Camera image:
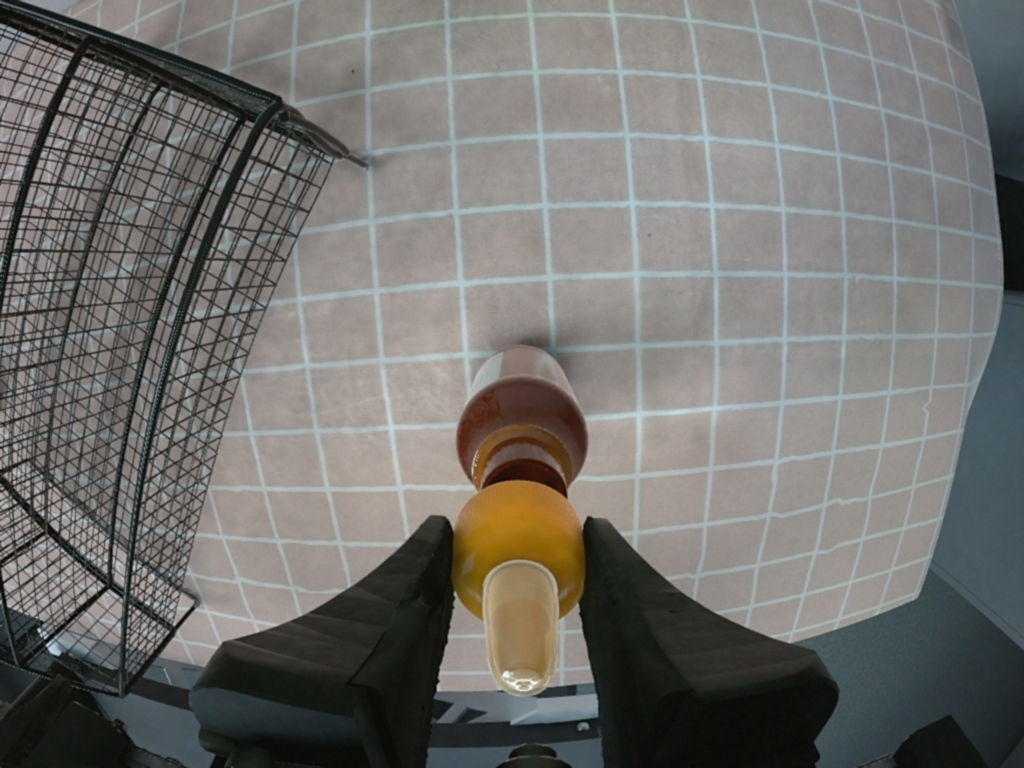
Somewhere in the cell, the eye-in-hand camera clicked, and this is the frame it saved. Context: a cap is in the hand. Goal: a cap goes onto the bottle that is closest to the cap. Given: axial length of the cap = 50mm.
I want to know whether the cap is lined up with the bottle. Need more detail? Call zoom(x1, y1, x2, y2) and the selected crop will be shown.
zoom(320, 330, 700, 710)
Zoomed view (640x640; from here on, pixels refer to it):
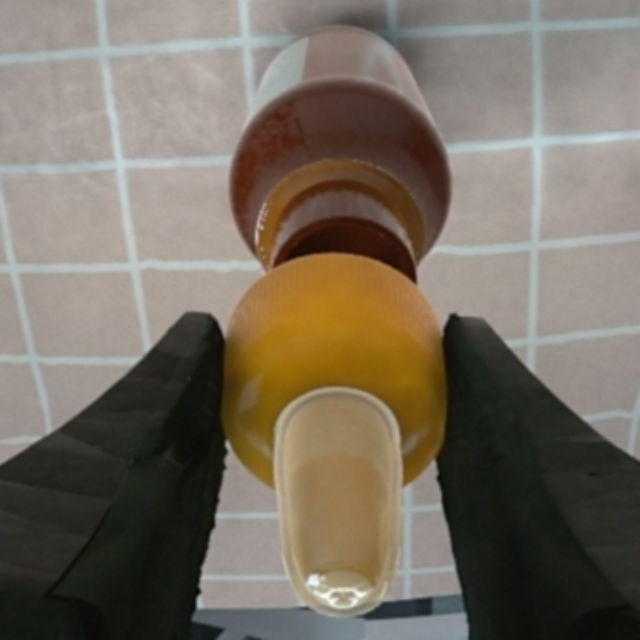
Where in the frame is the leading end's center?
(333, 349)
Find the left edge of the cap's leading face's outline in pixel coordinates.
(225, 350)
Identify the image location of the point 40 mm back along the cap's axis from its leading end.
(333, 532)
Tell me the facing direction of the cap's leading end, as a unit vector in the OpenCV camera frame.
[0.01, -0.21, 0.98]
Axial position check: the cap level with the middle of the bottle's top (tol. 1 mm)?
no
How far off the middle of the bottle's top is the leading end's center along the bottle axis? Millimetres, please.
16.7 mm
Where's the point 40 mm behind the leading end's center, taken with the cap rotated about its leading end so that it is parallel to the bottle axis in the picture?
(334, 534)
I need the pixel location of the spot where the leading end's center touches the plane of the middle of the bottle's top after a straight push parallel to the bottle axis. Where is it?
(333, 299)
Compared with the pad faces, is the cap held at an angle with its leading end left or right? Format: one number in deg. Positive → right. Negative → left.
0
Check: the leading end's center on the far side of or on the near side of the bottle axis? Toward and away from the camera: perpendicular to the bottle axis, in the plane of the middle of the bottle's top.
far side
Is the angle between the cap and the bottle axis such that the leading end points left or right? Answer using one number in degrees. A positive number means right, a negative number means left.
0
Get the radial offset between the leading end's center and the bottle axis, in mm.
3.2 mm
